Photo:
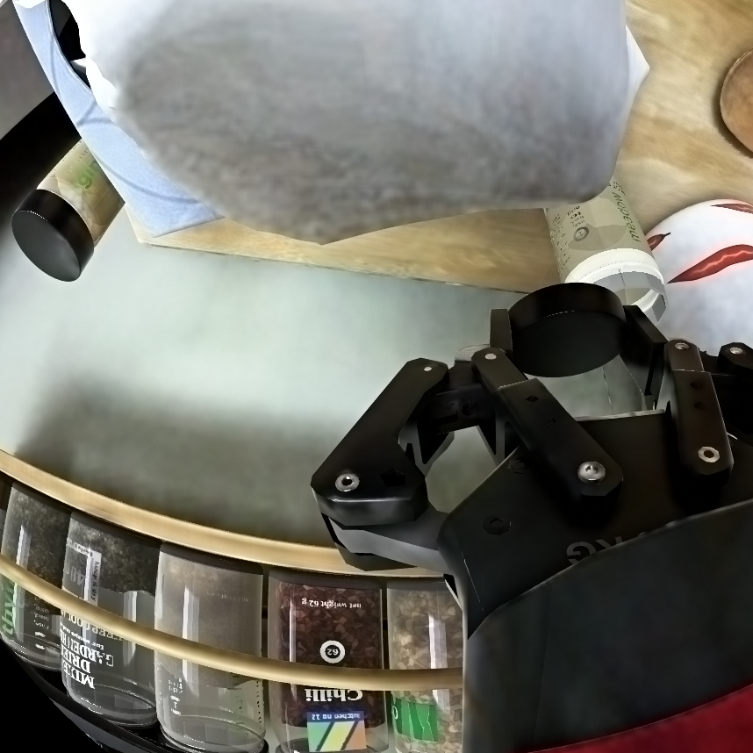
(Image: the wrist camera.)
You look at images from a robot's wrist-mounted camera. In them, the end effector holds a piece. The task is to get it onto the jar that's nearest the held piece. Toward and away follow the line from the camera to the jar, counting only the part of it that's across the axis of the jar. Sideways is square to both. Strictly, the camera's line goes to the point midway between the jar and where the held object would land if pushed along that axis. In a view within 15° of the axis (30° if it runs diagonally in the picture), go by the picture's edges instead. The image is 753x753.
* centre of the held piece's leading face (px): [563, 321]
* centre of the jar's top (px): [622, 317]
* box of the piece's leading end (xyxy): [502, 281, 622, 353]
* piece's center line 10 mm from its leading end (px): [567, 342]
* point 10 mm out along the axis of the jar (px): [628, 336]
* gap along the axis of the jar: 4 mm
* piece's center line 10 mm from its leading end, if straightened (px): [567, 342]
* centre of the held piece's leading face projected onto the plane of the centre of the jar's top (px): [561, 314]

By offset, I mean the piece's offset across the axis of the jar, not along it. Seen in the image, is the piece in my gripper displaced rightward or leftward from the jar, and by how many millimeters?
Leftward, 25 mm

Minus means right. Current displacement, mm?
25 mm

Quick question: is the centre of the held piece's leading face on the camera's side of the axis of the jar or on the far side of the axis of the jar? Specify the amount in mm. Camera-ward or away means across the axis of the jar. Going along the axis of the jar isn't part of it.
camera's side, 15 mm

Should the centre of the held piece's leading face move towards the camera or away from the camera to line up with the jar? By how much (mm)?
away, 15 mm
